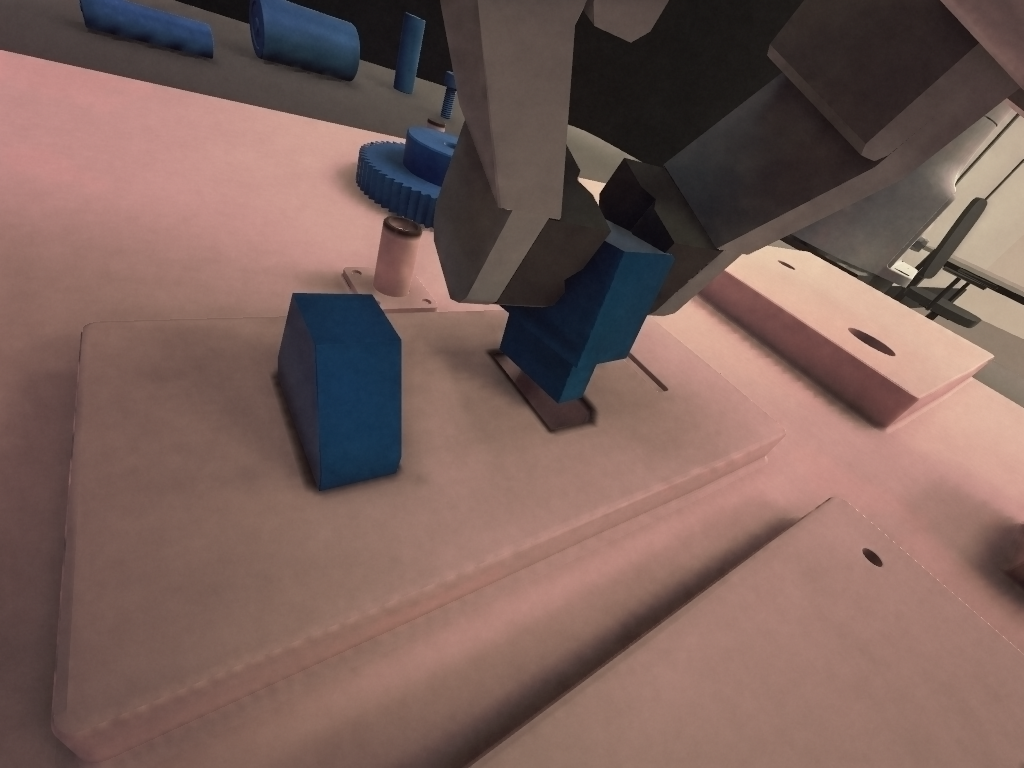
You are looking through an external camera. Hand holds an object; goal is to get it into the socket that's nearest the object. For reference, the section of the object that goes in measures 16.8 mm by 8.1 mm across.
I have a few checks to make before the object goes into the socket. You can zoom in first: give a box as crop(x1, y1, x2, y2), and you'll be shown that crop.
crop(440, 230, 720, 510)
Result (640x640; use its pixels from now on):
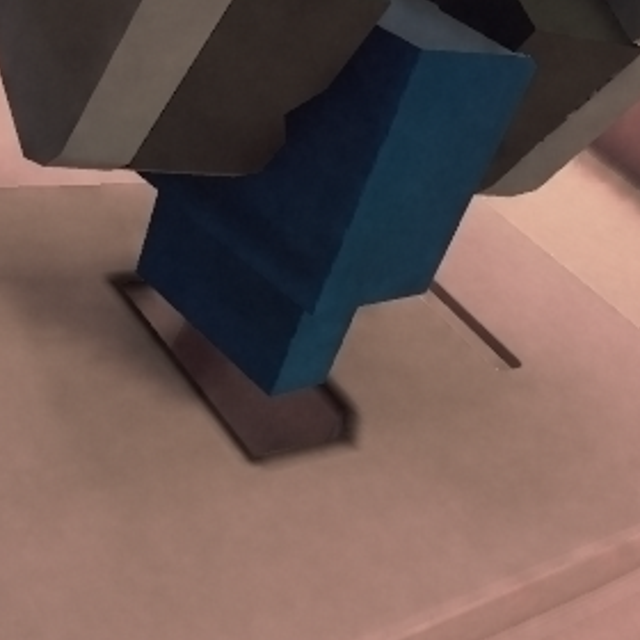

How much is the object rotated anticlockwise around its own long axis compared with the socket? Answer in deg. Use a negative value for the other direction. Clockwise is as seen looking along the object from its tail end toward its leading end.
3

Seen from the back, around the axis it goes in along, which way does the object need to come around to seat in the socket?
Clockwise

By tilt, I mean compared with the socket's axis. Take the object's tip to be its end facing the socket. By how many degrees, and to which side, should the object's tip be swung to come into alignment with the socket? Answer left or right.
4 degrees, left

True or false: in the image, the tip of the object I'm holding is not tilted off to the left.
True

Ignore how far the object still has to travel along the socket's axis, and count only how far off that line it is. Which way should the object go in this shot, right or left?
It should go right.

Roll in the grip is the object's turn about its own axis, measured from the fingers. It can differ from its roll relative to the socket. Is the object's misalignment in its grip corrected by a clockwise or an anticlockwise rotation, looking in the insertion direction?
Clockwise

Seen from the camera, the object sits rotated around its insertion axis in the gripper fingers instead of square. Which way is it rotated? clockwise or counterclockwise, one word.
counterclockwise

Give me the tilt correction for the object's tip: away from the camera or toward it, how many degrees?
Away from the camera, 4°

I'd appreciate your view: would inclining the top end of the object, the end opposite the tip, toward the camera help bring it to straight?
Yes

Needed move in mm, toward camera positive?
-2 mm

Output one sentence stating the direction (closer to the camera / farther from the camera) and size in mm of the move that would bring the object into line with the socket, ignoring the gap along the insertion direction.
Move it 2 mm farther from the camera.
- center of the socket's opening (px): (239, 353)
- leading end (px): (235, 323)
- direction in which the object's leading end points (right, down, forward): [-0.27, 0.80, 0.53]
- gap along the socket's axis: 4 mm
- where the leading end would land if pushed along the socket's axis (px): (219, 358)
